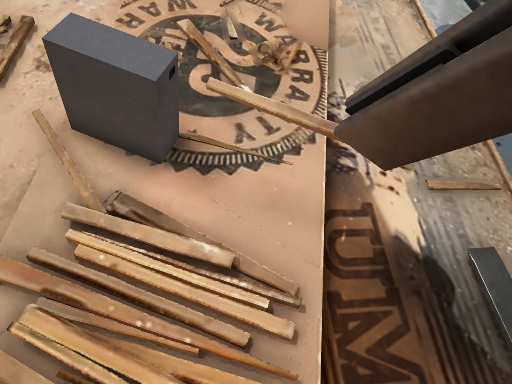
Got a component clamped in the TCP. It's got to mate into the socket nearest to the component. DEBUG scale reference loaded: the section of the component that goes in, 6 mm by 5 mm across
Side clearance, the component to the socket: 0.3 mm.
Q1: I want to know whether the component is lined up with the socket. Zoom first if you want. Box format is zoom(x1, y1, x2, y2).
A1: zoom(110, 0, 250, 140)
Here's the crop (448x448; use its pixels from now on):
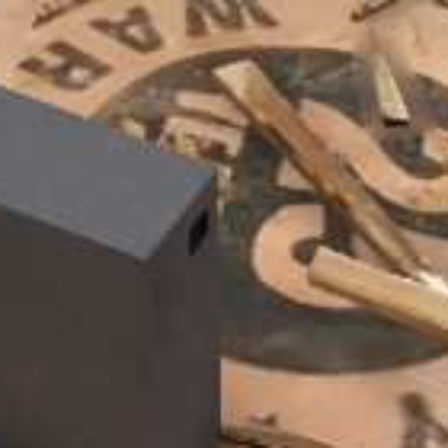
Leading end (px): (315, 266)
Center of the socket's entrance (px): (199, 232)
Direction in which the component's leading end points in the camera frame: [-0.92, -0.37, 0.09]
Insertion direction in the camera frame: [-0.93, -0.37, 0.08]
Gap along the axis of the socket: 20.7 mm
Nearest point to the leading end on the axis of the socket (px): (326, 280)
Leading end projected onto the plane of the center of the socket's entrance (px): (182, 216)
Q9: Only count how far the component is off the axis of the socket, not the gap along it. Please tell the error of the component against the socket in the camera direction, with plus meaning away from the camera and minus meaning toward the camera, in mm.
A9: -8.1 mm
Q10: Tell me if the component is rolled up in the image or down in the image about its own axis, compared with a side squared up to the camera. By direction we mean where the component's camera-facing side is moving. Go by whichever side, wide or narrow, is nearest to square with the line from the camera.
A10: Up
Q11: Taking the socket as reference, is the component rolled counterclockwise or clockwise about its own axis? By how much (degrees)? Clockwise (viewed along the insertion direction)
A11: Hard to tell from this view: probably between 5° counterclockwise and 40° counterclockwise. I'd look again from closer, or from another side.
